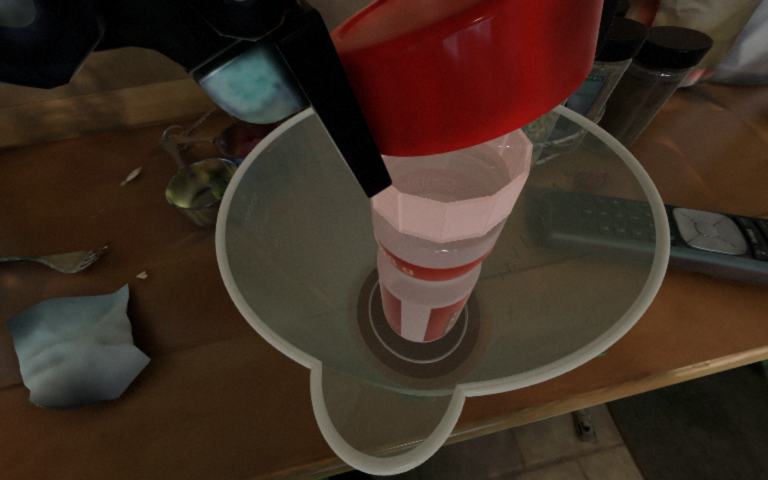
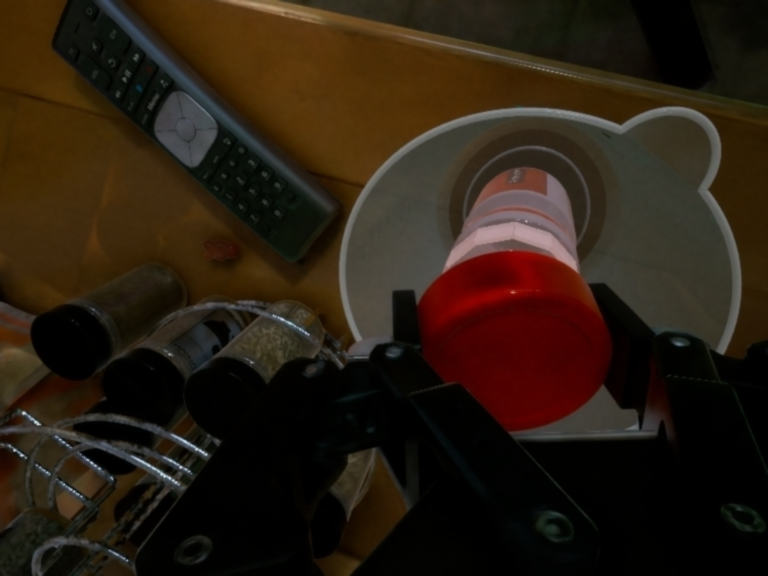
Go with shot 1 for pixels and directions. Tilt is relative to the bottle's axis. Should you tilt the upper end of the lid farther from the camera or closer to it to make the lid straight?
closer
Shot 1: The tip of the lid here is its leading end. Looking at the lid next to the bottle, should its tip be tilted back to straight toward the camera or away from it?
Its tip should be tilted back away from the camera.
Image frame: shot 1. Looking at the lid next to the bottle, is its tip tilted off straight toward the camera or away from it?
Its tip is tilted off toward the camera.
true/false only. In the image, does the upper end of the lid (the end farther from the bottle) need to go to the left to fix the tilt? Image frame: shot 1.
false
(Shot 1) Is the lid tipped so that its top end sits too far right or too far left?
left
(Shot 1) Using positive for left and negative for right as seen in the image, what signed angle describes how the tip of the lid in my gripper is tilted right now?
-18.3°
